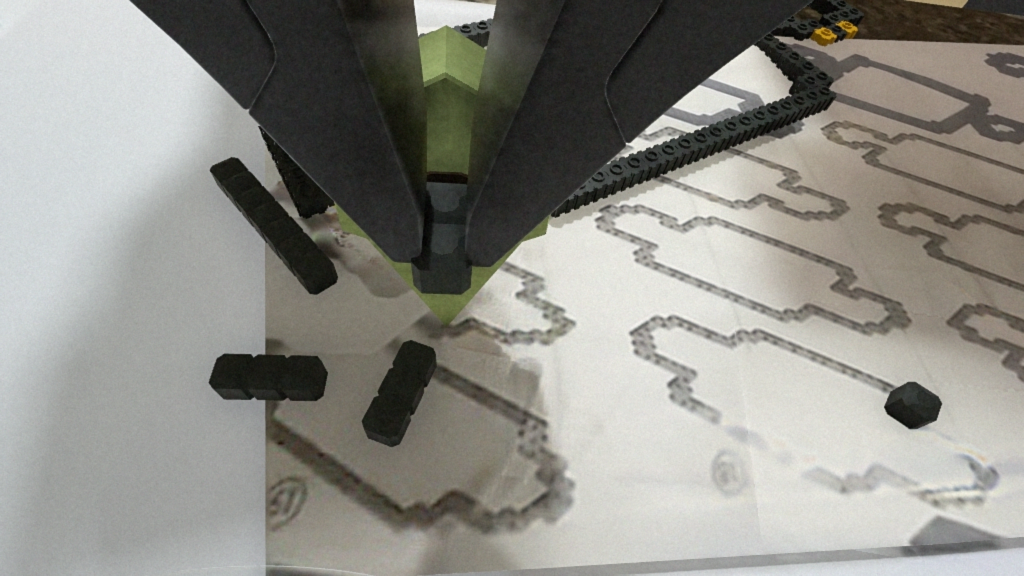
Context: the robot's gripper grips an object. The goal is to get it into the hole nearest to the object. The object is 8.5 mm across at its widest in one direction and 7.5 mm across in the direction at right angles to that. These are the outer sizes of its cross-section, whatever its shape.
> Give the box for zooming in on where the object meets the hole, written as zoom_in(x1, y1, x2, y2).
zoom_in(350, 40, 610, 300)
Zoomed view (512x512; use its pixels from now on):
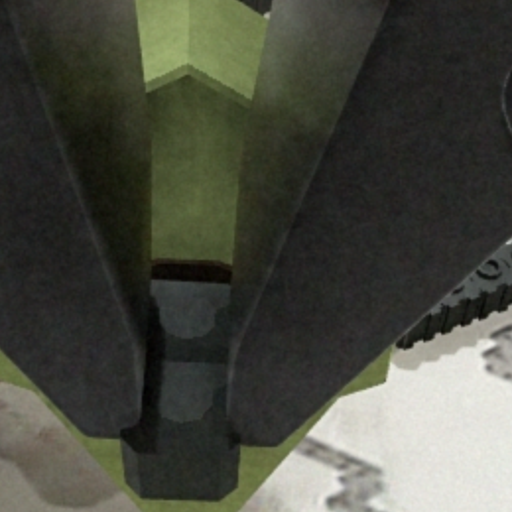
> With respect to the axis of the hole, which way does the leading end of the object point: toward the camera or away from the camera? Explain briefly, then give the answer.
Leading end at (190, 305)
10 mm back along its center line: (184, 409)
If it were straight, that would be at (188, 404)
The difference has a component of 5.5 px away from the camera
At about 8.32 px/mm, that's 5.5 / 8.32 = 0.7 mm
Its rear end leans asin(0.7 / 10) = 4° that way, so its leading end points toward the camera
Final answer: Toward
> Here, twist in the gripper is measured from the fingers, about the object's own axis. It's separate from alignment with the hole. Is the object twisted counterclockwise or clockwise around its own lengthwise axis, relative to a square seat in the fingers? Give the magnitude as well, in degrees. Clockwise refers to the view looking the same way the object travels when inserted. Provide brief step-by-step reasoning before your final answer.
Across its leading end, its midline runs from (136, 302) to (243, 308)
Square in the fingers, that would run from (136, 301) to (243, 309)
So it's rolled about 2° counterclockwise
Final answer: 2° counterclockwise
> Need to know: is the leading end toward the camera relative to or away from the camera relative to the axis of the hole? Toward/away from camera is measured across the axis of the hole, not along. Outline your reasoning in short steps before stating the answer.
Leading end at (190, 305), hole at (188, 298)
Gap along the axis ≈ 8.0 mm
Pushed straight in, it lands at (191, 236)
Its miss has a component of 62.3 px toward the camera
Scale that way ≈ 8.41 px/mm
Offset = 62.3 / 8.41 = 7.4 mm
Final answer: Toward
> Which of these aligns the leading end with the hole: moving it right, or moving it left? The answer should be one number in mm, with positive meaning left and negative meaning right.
0.1
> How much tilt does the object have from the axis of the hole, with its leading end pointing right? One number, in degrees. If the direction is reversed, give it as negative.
2
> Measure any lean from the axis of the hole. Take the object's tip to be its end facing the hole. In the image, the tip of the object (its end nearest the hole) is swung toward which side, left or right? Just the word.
right
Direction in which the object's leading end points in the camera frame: [-0.02, -0.87, 0.50]
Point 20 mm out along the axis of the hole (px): (185, 482)
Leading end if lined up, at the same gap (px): (187, 366)
